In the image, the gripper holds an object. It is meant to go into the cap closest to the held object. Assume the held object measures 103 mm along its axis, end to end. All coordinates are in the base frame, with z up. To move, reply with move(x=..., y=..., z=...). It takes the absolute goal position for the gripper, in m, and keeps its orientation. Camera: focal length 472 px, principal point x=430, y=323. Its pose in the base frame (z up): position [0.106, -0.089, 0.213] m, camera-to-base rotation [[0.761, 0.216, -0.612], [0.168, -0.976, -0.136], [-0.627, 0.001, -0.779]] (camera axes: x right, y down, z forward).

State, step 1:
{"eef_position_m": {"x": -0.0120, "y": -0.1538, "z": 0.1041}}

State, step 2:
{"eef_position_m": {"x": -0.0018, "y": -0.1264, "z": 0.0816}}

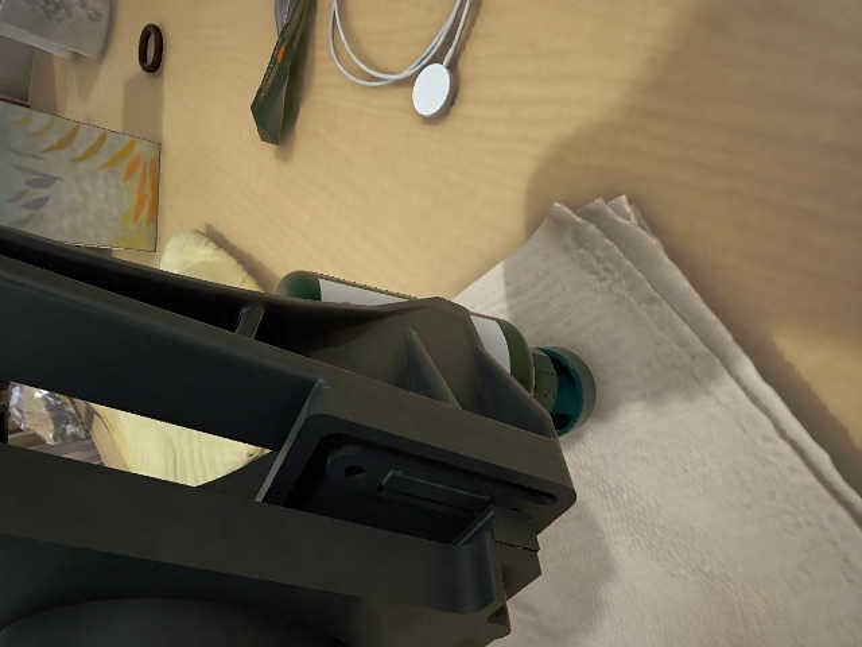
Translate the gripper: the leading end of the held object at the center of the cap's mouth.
move(x=-0.0011, y=-0.1293, z=0.0728)
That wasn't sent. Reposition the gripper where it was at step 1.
move(x=-0.0120, y=-0.1538, z=0.1041)
